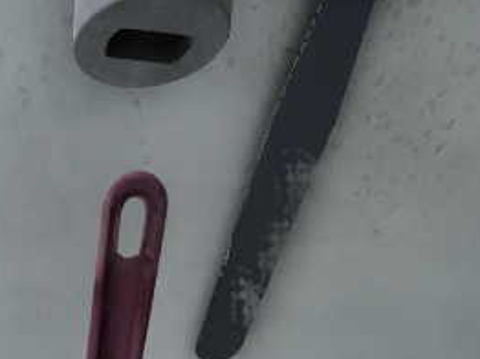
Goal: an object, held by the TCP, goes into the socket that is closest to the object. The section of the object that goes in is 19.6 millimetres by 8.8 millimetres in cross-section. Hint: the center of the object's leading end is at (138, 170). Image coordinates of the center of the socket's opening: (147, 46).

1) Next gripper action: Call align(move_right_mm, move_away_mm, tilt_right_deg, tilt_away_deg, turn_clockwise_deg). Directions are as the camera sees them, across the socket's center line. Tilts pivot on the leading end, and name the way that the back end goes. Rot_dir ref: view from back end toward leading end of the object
align(-0.1, 0.1, 3, -14, 13)

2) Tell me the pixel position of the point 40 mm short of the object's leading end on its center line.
(121, 307)

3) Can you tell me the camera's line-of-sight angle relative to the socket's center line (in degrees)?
60 deg

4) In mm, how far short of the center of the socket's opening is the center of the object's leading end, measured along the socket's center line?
33 mm

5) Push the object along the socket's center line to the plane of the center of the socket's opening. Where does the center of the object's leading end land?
(148, 46)
